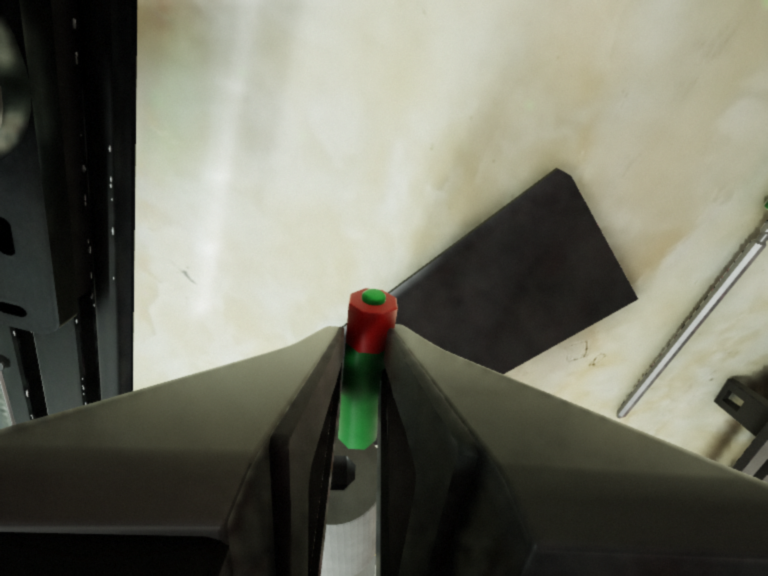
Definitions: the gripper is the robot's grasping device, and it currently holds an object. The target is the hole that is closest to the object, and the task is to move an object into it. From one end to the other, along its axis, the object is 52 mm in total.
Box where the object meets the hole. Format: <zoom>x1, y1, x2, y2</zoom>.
<zoom>200, 300, 460, 560</zoom>
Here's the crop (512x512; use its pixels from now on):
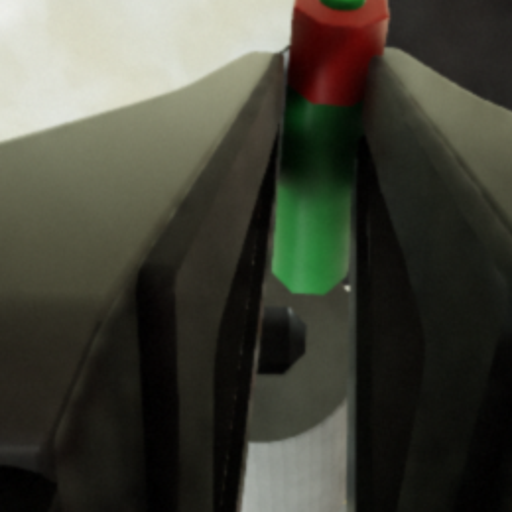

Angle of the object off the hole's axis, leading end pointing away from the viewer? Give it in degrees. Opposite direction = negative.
-1.1

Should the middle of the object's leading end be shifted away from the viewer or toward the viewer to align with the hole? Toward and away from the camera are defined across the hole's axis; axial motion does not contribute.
Away

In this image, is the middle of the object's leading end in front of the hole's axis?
Yes

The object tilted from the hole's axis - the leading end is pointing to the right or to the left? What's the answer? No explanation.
Left

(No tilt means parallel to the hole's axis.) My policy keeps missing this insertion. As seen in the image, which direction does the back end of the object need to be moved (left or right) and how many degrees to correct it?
Left, 4.6 degrees

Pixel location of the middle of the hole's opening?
(271, 338)

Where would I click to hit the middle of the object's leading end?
(309, 262)

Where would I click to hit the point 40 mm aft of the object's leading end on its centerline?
(333, 64)

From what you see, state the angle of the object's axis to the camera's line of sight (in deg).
37.6°

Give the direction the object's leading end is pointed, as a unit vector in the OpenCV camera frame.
[-0.12, 0.87, 0.47]

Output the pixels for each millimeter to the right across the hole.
5.4

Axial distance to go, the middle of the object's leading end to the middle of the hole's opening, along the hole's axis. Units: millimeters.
27.3 mm

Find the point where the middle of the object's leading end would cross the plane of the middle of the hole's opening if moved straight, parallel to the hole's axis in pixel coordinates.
(309, 358)
